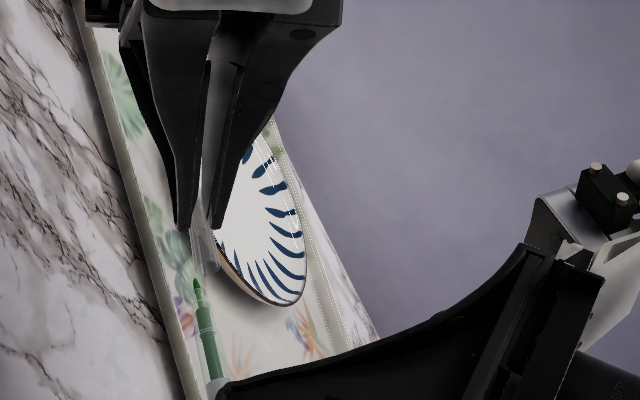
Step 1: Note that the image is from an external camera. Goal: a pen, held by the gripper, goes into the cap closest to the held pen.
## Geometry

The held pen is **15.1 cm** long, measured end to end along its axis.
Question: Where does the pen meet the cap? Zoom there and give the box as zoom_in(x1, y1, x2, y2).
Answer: zoom_in(160, 240, 260, 340)
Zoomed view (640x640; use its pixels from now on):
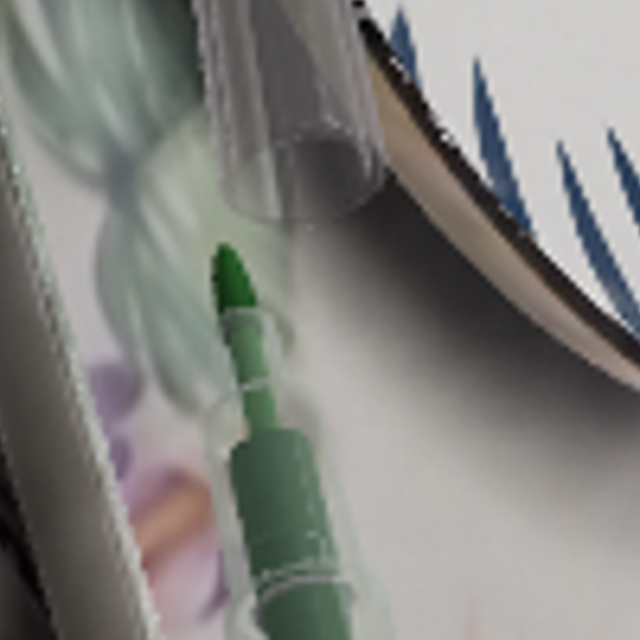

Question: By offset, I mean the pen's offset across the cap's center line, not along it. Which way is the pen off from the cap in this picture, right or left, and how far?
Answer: Left, 6 mm

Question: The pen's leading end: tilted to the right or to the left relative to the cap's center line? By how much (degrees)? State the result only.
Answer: 3.0° left

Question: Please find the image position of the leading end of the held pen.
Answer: (222, 244)

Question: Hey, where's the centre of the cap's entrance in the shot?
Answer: (304, 178)

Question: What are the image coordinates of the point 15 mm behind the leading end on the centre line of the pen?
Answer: (266, 440)

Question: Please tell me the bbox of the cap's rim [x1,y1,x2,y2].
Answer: [236, 137, 372, 218]

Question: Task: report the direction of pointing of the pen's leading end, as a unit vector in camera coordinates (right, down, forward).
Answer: [-0.29, -0.72, 0.63]

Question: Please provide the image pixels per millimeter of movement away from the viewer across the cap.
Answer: 9.2

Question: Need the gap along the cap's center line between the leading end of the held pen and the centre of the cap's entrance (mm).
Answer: 4

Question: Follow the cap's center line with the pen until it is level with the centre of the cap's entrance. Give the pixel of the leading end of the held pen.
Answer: (215, 197)
